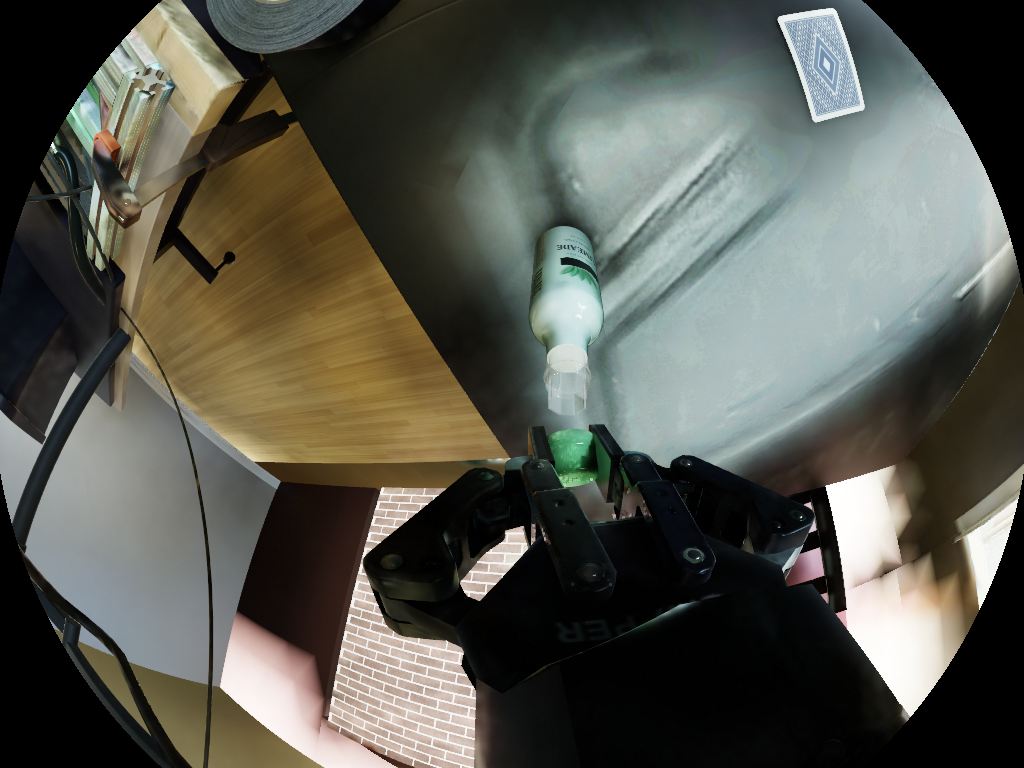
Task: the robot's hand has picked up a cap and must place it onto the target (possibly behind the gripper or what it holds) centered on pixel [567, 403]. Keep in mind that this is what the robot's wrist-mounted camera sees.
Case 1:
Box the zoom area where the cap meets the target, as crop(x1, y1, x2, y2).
crop(510, 380, 650, 520)
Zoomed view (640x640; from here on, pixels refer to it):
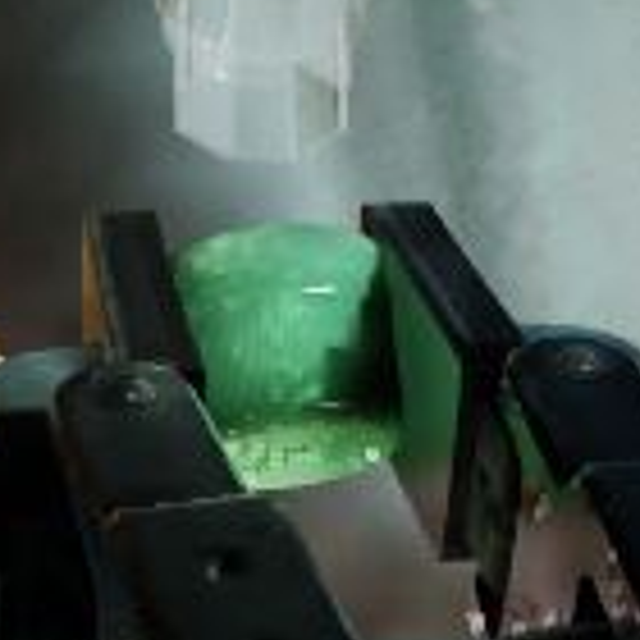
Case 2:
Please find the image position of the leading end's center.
x=262, y=274
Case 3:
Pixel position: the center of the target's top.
x=262, y=109
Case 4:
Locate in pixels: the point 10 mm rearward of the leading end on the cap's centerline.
x=274, y=366
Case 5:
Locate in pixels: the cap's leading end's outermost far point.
x=259, y=318
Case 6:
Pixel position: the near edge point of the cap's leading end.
x=266, y=224
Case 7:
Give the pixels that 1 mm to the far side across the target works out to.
5.5
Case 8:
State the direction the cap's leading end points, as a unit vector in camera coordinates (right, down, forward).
[-0.06, -0.85, 0.53]
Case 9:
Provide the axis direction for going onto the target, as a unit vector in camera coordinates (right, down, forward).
[0.09, -0.76, 0.64]
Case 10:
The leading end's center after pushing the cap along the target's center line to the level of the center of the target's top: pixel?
x=263, y=107
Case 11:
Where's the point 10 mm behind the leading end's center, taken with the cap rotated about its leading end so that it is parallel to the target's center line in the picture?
x=261, y=360
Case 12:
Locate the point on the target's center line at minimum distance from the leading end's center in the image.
x=261, y=276
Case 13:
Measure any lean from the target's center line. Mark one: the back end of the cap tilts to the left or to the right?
right
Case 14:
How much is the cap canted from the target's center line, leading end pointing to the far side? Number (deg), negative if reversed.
-9
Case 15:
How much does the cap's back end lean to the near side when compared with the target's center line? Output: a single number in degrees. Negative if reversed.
-9
